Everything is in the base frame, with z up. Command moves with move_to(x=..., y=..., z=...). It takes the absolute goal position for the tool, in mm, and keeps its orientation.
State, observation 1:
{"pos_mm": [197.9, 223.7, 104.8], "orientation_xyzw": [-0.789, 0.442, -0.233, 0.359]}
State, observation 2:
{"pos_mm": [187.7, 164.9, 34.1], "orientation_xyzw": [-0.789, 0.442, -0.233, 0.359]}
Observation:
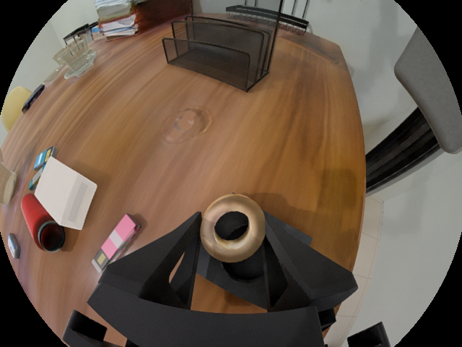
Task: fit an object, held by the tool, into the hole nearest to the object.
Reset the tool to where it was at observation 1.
move_to(x=197.9, y=223.7, z=104.8)
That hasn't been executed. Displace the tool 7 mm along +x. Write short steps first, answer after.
Now at [187.7, 164.9, 34.1]
Move by [7.0, 0.0, 0.0]
x: 187.7 + 7.0 = 194.7
y: 164.9 + 0.0 = 164.9
z: 34.1 + 0.0 = 34.1
So: move_to(x=194.7, y=164.9, z=34.1)
